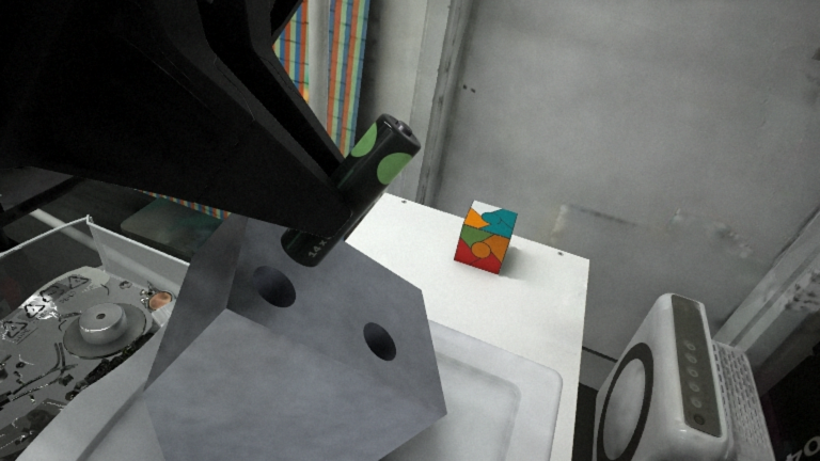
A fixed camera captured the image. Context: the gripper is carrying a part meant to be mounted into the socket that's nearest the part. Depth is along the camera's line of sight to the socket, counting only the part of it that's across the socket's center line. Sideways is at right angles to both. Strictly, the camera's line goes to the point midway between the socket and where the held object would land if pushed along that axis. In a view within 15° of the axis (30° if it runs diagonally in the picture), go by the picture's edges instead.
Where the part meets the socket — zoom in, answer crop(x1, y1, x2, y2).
crop(190, 90, 450, 350)
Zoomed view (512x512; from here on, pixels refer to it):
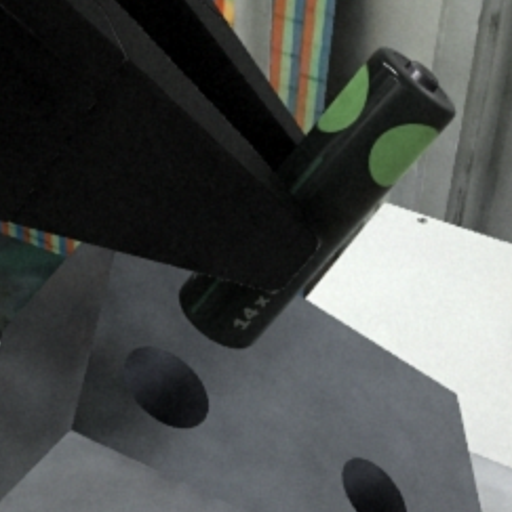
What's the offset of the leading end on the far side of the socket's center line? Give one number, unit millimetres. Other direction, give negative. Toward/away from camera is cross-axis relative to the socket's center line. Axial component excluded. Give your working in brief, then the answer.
Leading end at (215, 317), socket at (167, 386)
Gap along the axis ≈ 8.5 mm
Pushed straight in, it lands at (183, 350)
Its miss has a component of 37.5 px away from the camera
Scale that way ≈ 3.94 px/mm
Offset = 37.5 / 3.94 = 9.5 mm
Answer: 9.5
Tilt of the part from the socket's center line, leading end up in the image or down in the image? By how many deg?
4 degrees down
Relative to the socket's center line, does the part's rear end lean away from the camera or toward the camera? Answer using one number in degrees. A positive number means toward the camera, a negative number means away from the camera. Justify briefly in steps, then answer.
Leading end at (215, 317)
50 mm back along its center line: (423, 75)
If it were straight, that would be at (439, 95)
The difference has a component of 3.2 px away from the camera
At about 1.71 px/mm, that's 3.2 / 1.71 = 1.9 mm
Its rear end leans asin(1.9 / 50) = 2° that way, so its leading end points toward the camera
Answer: -2
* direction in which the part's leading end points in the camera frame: [-0.65, 0.68, 0.34]
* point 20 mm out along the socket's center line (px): (250, 305)
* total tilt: 5 degrees
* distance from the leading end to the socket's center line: 9.8 mm
